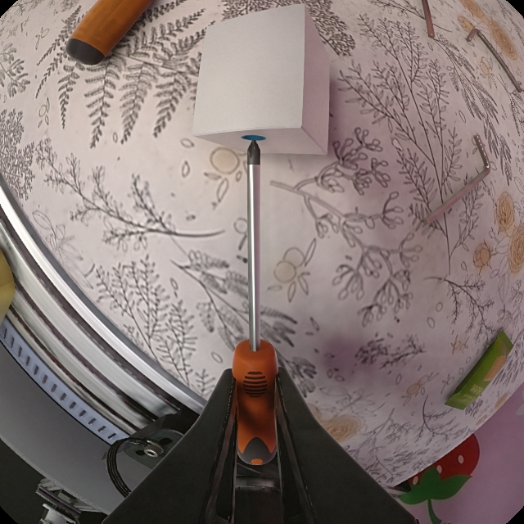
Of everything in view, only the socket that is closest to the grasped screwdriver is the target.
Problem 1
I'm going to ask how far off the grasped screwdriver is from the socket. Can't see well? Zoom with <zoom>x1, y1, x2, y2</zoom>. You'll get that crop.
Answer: <zoom>190, 100, 320, 230</zoom>
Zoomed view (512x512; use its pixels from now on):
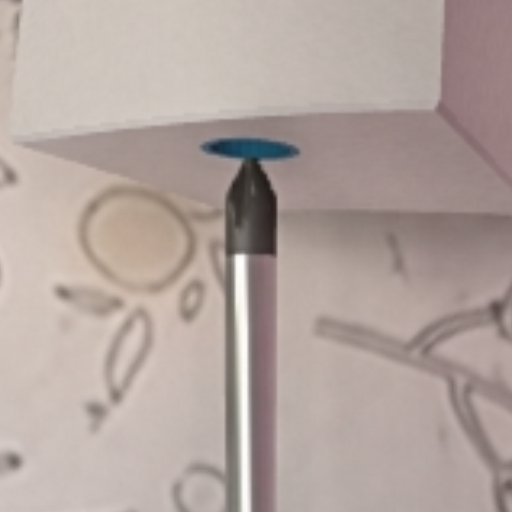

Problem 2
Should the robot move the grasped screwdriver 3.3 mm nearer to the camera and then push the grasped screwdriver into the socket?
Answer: No. That move goes the wrong way. Swing the grasped screwdriver's tail end 3.2° to the left and 2.0° nearer to the camera, pivoting on its leading end. Move the grasped screwdriver 3.3 mm further from the camera. Then push it straight in.
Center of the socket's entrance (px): (250, 149)
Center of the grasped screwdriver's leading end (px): (251, 158)
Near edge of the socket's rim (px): (250, 140)
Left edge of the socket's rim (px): (208, 147)
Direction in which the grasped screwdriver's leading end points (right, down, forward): [0.01, -0.95, -0.30]
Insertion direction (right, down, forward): [0.06, -0.96, -0.27]
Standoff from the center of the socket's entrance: 1.5 mm
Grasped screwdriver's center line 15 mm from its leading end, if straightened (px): (239, 350)
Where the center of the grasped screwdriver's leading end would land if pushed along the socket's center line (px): (252, 140)
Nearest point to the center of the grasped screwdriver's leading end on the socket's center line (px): (249, 166)
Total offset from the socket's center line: 3.3 mm
